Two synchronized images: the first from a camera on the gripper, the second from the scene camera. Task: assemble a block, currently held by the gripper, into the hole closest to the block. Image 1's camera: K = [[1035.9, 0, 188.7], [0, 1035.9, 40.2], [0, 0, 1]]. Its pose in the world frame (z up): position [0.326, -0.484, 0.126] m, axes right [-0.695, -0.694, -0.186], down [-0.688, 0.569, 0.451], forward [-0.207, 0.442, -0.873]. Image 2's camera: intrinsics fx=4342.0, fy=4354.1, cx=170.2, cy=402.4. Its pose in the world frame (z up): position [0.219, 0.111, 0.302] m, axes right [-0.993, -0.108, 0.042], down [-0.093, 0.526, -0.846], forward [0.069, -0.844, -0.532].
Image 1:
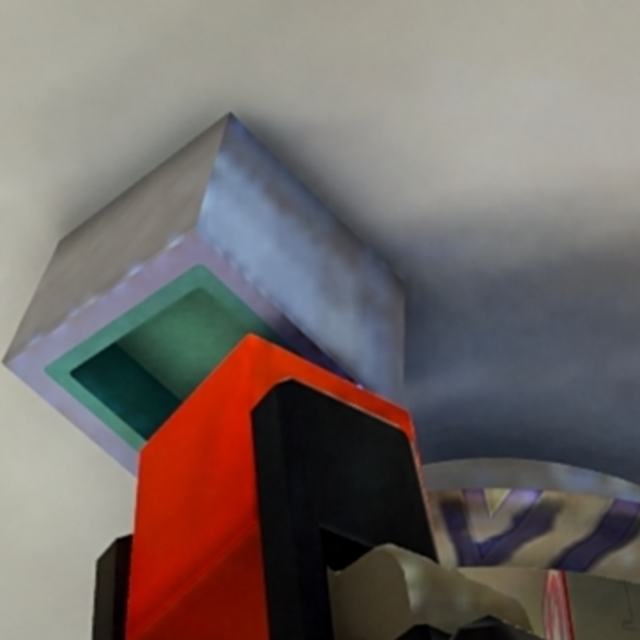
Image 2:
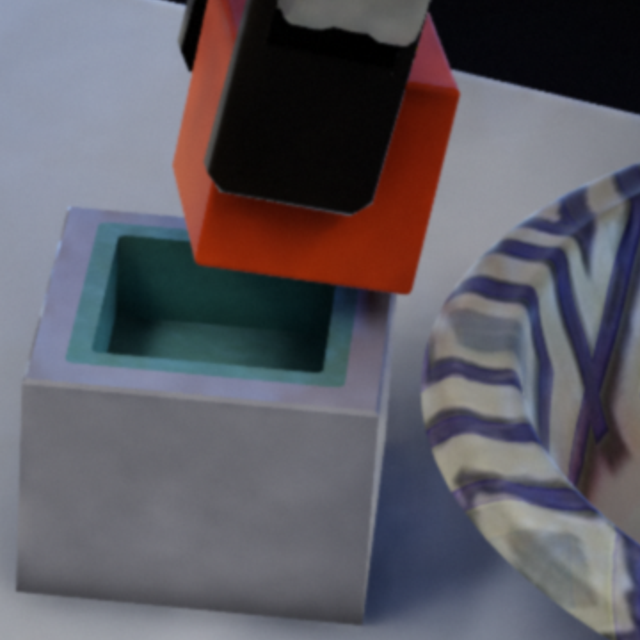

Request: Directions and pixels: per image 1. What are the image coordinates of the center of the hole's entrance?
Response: (198, 390)
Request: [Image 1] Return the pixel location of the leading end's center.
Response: (272, 429)
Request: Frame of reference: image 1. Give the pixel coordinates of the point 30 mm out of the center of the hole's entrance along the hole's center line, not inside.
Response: (158, 559)
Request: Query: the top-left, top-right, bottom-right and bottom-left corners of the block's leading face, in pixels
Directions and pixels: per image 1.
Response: (248, 329), (411, 409), (292, 517), (137, 449)
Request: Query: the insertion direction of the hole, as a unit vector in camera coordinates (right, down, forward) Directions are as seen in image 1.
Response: [0.19, -0.45, 0.87]
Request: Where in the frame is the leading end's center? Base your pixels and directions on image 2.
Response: (288, 231)
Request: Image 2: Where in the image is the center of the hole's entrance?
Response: (218, 302)
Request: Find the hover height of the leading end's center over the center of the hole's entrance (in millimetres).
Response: 6.3
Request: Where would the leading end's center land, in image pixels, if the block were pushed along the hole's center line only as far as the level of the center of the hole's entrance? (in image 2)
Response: (286, 272)
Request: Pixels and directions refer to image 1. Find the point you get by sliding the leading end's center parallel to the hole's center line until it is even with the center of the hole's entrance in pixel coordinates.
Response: (277, 398)
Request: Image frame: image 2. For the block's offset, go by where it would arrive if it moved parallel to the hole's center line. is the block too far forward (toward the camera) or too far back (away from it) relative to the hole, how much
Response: too far back, 8.9 mm
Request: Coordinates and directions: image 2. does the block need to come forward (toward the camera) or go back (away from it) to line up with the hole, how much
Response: forward, 8.9 mm
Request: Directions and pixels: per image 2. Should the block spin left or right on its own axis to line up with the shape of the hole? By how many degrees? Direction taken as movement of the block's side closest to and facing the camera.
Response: 11.6 deg left
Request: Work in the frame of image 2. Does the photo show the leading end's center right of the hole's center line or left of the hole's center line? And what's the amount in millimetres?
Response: 8.8 mm right
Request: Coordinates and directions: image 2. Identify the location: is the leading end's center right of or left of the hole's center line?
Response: right
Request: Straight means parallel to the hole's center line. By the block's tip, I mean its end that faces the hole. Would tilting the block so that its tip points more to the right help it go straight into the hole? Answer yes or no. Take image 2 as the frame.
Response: yes
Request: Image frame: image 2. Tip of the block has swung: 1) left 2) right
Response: 1
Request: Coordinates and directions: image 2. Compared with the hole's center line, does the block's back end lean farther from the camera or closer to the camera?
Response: farther
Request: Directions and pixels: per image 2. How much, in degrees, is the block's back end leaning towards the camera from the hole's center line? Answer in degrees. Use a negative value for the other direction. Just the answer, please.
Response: -5.2
